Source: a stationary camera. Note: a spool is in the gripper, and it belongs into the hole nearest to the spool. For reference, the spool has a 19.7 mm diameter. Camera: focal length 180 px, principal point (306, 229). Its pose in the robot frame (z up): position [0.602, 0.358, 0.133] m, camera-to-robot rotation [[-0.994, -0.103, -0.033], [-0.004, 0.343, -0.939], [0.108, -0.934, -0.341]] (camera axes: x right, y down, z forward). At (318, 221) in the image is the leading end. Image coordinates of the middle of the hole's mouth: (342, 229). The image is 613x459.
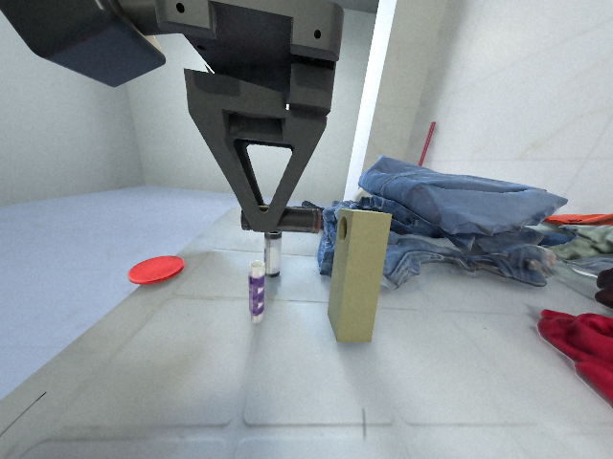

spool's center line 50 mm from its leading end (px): (253, 217)
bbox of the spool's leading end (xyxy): [315, 209, 320, 233]
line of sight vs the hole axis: 72°
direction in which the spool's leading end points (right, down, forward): [0.99, 0.05, 0.13]
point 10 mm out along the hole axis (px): (330, 228)
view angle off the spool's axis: 79°
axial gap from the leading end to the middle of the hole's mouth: 20.6 mm
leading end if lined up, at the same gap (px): (317, 227)
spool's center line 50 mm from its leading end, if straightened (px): (253, 216)
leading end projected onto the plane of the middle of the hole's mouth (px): (343, 223)
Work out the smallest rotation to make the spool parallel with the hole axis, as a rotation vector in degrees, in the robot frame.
[0, -1, -1]
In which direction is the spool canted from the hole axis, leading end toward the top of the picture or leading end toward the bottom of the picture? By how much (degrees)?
up, 1°
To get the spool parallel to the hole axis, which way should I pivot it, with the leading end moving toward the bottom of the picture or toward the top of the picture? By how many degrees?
down, 1°
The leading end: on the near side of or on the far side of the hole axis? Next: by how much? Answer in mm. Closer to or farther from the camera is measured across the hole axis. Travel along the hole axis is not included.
Unclear from this view: somewhere between 6.0 mm to the near side and 5.0 mm to the far side. A closer look or another angle would help.
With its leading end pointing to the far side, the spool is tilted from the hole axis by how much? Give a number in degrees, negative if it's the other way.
1
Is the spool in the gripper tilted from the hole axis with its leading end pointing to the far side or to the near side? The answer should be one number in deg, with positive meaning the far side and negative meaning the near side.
1
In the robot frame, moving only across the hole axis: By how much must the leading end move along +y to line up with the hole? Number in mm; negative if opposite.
1.2
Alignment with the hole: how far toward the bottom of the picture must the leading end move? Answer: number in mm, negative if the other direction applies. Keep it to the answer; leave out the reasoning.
4.6
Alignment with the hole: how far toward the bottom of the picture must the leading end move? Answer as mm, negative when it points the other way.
4.6
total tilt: 1°
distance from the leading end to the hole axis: 4.6 mm
